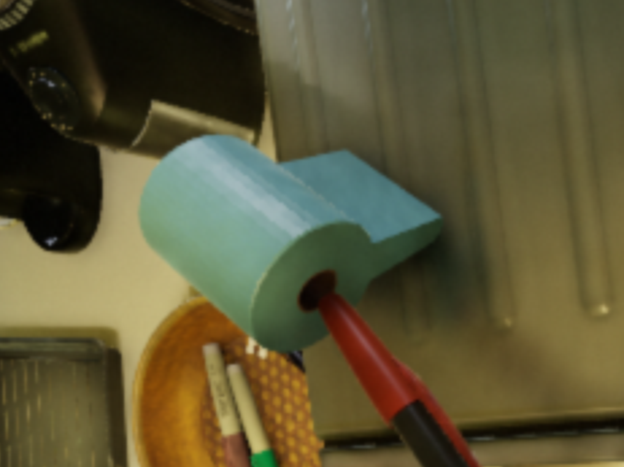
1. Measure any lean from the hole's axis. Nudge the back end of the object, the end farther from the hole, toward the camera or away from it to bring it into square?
Away from it

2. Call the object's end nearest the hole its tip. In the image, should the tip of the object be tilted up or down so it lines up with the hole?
down

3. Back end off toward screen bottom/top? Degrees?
Toward screen bottom, 13°

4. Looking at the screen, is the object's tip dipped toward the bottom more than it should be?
No
